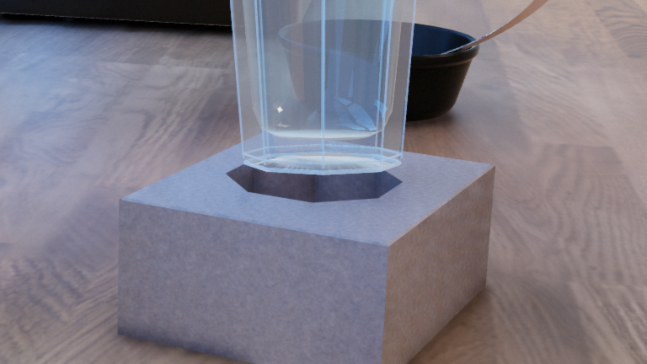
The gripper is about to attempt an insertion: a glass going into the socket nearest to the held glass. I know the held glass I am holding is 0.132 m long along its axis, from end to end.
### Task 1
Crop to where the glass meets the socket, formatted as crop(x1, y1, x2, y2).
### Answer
crop(150, 0, 470, 320)
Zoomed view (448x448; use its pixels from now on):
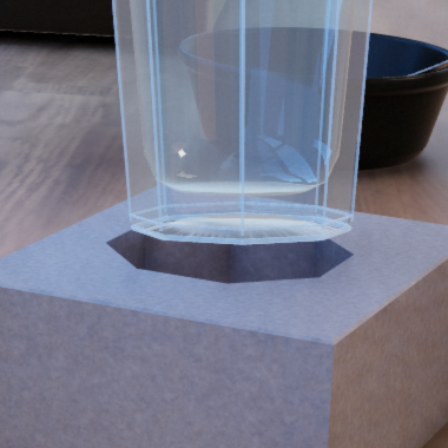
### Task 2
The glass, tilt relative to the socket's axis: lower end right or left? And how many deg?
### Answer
2.4 deg right
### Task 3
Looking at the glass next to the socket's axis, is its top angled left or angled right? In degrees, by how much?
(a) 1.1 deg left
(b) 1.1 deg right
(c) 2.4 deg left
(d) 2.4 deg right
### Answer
c
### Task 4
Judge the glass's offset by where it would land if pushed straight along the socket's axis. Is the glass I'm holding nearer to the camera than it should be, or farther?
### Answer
It's farther than it should be.
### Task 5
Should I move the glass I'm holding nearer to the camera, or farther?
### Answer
I should move it nearer.
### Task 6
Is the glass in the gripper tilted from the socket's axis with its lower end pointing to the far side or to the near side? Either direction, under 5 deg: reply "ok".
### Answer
near side
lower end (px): [241, 231]
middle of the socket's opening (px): [229, 248]
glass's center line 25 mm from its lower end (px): [241, 142]
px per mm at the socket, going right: 3.6
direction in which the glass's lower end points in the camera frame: [-0.01, 0.99, 0.14]
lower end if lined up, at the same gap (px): [230, 234]
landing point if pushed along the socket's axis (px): [240, 245]
